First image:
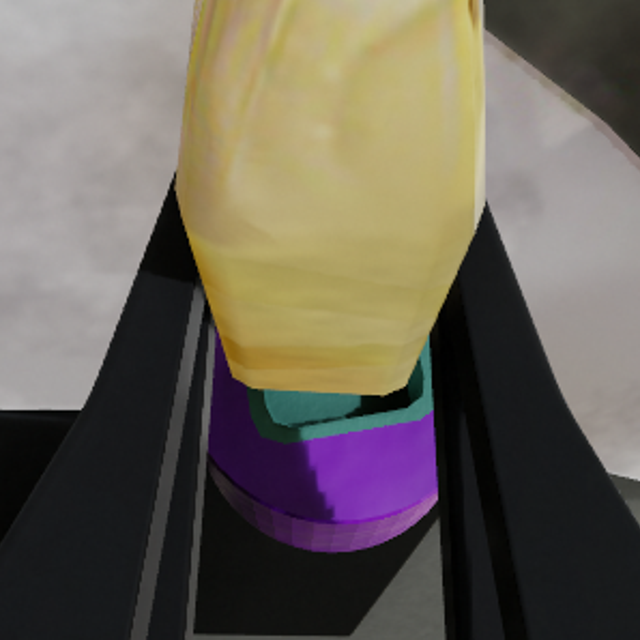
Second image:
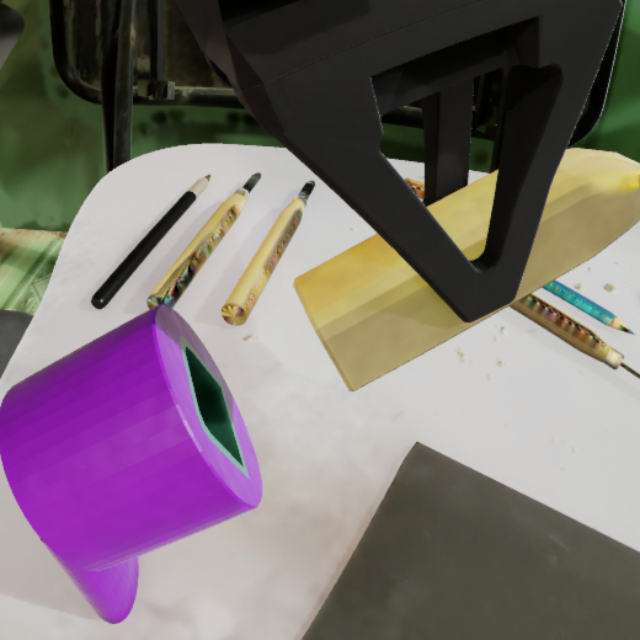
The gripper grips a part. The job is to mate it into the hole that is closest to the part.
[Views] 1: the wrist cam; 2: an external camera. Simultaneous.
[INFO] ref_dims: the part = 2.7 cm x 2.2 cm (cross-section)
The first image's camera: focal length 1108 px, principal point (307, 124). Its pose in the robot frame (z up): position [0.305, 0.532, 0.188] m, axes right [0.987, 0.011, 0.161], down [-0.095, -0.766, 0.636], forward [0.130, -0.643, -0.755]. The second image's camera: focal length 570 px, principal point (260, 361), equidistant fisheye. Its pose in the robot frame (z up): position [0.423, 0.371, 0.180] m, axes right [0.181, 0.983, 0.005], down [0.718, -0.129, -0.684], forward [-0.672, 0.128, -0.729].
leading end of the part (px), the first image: (321, 318)
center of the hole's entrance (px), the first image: (338, 353)
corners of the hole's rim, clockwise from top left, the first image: (249, 304), (402, 278), (430, 404), (270, 432)
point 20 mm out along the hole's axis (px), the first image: (342, 320)
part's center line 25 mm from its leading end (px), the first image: (324, 272)
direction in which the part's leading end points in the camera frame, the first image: [0.00, 0.40, 0.92]
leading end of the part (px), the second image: (318, 331)
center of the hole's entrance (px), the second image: (212, 403)
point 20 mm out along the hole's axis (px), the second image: (283, 369)
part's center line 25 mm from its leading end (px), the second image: (405, 284)
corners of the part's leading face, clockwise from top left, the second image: (287, 274), (322, 334), (350, 393), (312, 328)
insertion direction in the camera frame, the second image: [-0.89, 0.44, 0.12]
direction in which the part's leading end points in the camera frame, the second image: [-0.87, 0.47, 0.15]
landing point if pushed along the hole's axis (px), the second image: (205, 387)
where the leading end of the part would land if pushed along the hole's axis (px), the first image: (318, 371)
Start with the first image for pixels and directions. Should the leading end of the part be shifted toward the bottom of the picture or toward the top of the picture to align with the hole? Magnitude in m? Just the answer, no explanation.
0.0032 m up
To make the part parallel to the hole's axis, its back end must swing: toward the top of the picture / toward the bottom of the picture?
up
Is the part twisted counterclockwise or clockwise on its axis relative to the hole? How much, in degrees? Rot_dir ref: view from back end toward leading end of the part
13° clockwise
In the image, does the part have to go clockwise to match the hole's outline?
No.
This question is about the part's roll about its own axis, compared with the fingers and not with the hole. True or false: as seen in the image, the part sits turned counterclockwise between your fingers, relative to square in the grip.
False
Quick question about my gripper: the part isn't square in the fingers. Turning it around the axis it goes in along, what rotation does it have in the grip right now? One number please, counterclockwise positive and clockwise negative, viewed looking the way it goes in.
-2°
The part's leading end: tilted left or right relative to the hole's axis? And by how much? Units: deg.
0°
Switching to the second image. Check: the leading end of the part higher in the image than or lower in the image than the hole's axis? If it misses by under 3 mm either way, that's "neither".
higher
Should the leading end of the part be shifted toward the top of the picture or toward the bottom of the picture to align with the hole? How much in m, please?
0.0046 m down
